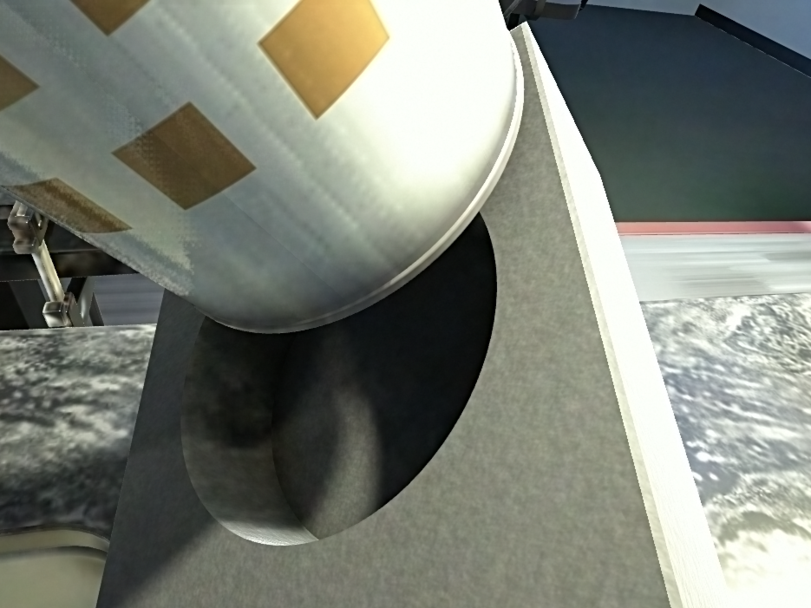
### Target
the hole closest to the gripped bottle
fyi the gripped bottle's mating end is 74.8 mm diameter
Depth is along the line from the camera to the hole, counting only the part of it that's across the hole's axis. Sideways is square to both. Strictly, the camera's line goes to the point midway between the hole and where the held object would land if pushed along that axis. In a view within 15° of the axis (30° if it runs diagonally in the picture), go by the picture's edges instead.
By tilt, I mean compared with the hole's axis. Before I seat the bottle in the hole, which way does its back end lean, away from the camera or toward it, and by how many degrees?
Toward the camera, by 8 degrees.
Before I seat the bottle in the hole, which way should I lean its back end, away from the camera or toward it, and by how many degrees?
Away from the camera, by 8 degrees.
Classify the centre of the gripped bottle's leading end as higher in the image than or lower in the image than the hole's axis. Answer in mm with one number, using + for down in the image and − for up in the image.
-29.2
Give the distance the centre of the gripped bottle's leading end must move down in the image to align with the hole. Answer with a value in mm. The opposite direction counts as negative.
29.2
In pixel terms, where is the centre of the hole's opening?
[312, 331]
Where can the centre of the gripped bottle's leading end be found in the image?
[323, 149]
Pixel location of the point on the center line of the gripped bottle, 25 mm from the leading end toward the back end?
[233, 37]
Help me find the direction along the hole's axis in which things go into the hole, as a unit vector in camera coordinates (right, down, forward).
[0.56, 0.39, 0.73]
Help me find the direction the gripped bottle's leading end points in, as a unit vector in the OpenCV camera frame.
[0.43, 0.39, 0.81]
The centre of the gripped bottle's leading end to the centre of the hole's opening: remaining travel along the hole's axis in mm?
16.9 mm
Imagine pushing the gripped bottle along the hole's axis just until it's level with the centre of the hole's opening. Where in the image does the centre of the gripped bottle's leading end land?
[377, 201]
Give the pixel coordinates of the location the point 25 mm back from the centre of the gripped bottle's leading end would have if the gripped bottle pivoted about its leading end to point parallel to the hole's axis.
[216, 44]
